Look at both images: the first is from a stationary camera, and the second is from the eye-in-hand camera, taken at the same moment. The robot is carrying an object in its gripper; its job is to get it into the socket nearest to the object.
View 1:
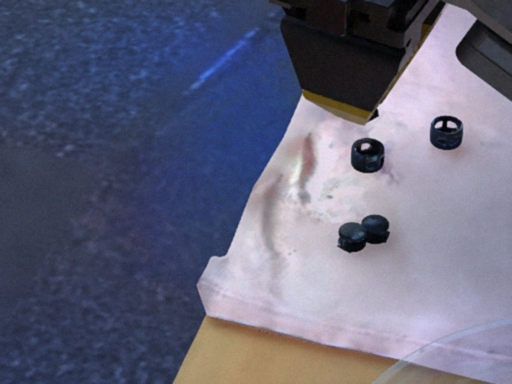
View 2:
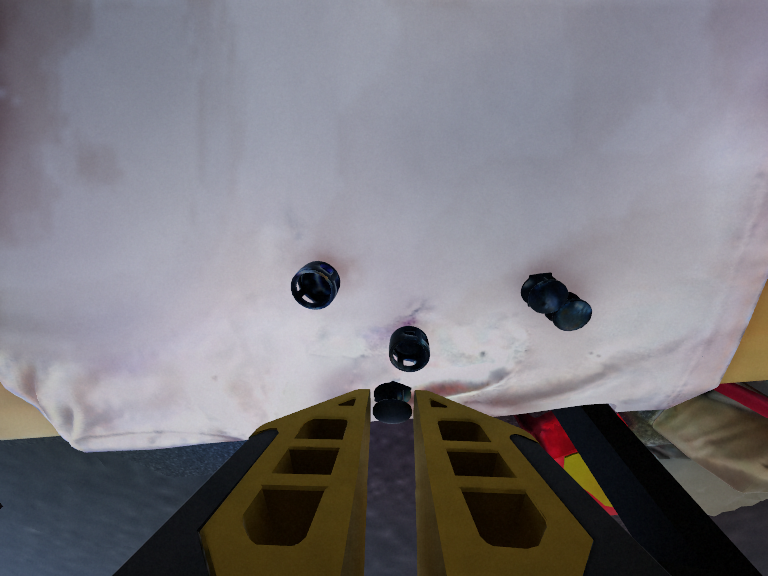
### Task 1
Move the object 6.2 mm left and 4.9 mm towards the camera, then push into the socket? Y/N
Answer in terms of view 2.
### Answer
No. That move goes the wrong way. Tilt the object's rear end 12° towards the camera, pivoting on its leading end. Move the object 6.2 mm right and 4.9 mm towards the camera. Then guide it straight in.
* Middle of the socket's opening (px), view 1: [368, 147]
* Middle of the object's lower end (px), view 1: [365, 114]
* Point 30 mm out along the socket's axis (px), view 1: [371, 97]
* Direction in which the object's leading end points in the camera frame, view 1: [0.19, 0.80, 0.56]
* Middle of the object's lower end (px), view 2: [392, 393]
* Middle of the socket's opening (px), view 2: [409, 356]
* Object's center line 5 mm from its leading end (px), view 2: [392, 406]
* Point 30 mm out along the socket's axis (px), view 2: [412, 423]
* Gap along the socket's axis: 14.0 mm
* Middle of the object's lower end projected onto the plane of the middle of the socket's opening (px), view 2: [393, 366]
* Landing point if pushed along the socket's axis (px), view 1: [363, 137]

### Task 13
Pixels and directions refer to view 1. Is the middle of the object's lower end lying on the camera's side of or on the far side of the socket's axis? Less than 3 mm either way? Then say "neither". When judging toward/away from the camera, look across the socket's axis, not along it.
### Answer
Far side

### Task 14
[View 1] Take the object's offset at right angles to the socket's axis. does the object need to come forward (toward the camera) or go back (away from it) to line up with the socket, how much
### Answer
forward, 7.5 mm

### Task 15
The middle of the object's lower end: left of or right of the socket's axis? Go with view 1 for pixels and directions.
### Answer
Left
